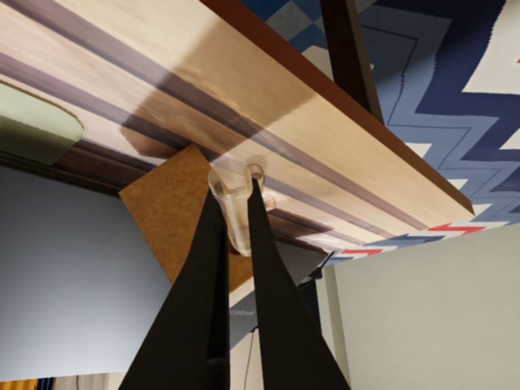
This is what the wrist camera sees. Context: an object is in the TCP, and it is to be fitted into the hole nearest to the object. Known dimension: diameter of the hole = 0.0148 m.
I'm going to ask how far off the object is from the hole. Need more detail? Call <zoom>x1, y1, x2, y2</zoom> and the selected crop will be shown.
<zoom>190, 200, 300, 310</zoom>
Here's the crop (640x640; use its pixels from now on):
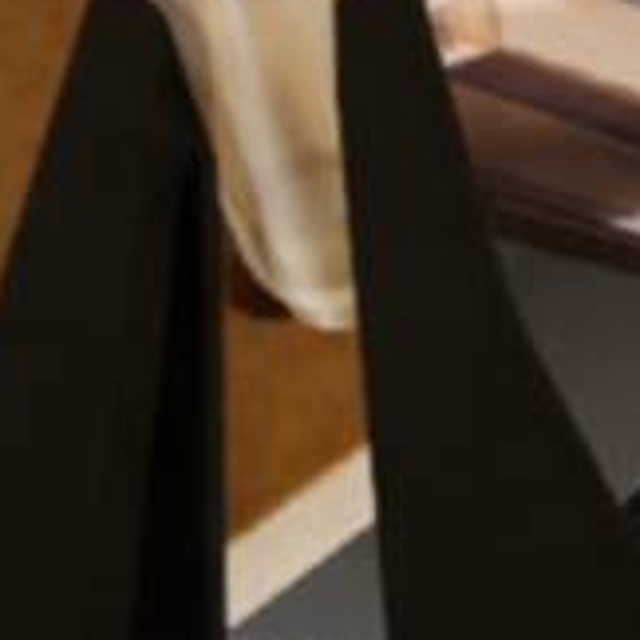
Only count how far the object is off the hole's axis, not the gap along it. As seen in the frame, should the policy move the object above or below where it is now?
Above
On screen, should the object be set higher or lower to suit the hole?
higher
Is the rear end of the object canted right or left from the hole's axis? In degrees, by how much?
Right, 4.1 degrees
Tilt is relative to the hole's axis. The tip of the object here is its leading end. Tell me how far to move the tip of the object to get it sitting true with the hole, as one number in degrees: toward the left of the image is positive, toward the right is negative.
-4.1°
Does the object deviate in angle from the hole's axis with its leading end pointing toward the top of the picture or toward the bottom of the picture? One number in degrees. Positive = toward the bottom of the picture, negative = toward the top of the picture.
+4.9
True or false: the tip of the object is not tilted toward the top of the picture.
True
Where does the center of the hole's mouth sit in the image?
(278,240)
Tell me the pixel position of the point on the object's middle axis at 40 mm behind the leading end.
(289,75)
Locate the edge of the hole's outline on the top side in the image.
(280,162)
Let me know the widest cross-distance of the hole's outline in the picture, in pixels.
165 px
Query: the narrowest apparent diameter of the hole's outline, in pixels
153 px
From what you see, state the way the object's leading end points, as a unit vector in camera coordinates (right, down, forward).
[0.05, 0.47, 0.88]
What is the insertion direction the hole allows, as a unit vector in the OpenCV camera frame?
[0.12, 0.39, 0.91]
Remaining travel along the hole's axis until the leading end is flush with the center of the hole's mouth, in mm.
9.2 mm
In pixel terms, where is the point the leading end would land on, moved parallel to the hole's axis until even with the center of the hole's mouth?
(353,296)
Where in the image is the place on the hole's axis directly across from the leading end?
(258,212)
